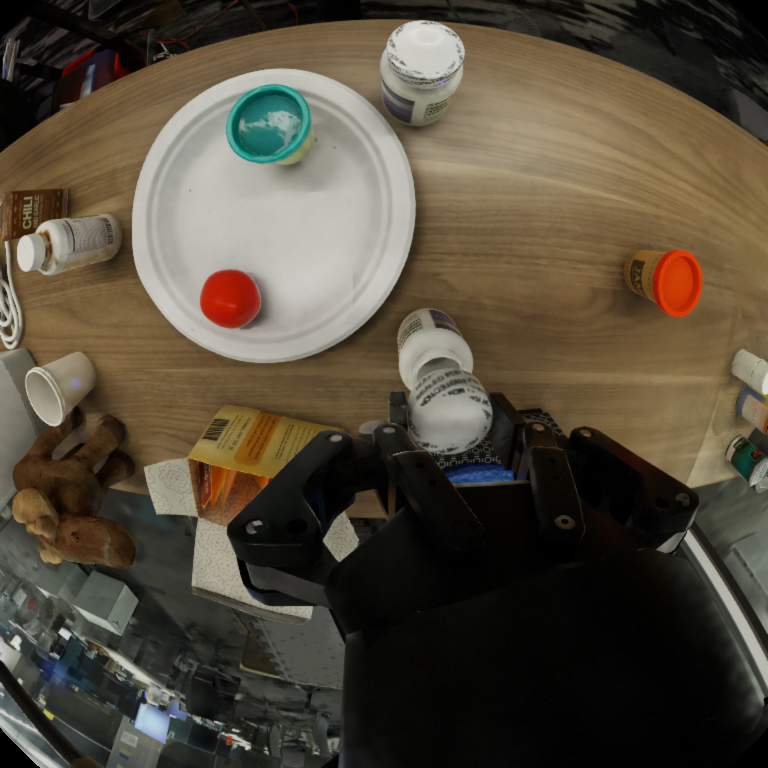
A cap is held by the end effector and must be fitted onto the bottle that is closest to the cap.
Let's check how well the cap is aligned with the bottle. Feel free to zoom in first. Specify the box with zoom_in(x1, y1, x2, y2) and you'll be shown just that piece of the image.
zoom_in(370, 290, 530, 450)
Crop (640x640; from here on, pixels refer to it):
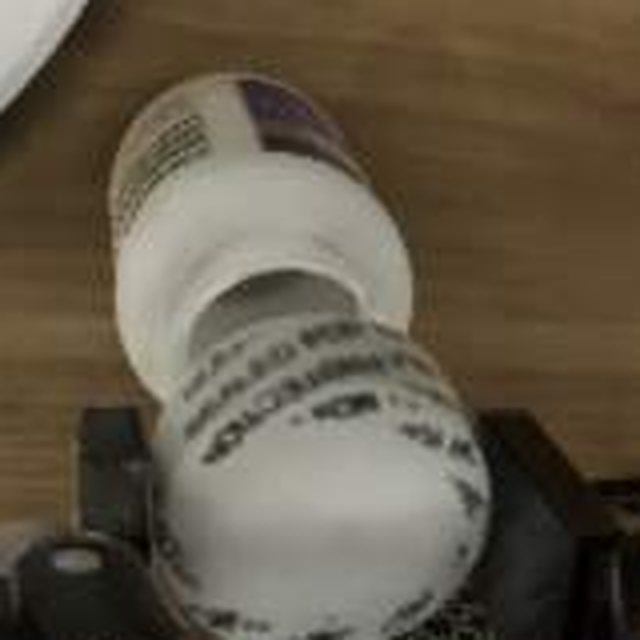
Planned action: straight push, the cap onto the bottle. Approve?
No. Swing the cap's back end 7° nearer to the camera, pivoting on its leading end. Move the cap 0.3 cm further from the camera. Then slide it straight on.
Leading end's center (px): (308, 444)
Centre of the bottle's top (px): (283, 362)
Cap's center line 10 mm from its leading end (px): (321, 495)
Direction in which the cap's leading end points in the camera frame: [-0.01, -0.54, 0.84]
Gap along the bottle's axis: 3.0 cm
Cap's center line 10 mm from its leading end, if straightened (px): (320, 486)
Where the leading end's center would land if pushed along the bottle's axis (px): (277, 342)
